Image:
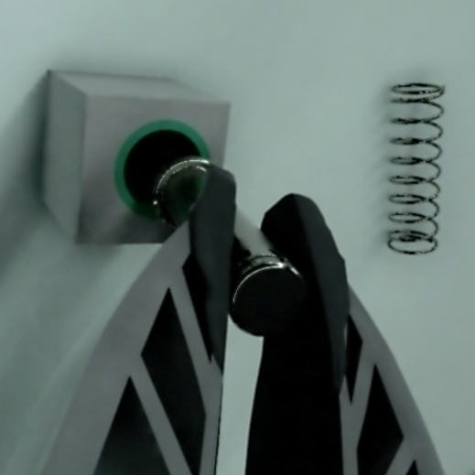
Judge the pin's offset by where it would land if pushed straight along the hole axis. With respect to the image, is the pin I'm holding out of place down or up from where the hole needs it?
down
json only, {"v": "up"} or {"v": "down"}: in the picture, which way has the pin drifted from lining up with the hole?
{"v": "down"}
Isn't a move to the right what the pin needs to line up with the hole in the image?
No
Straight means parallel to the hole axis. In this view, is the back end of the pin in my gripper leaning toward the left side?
Yes
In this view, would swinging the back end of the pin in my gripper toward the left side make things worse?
Yes
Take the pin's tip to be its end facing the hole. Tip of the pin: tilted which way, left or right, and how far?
10.0° to the right
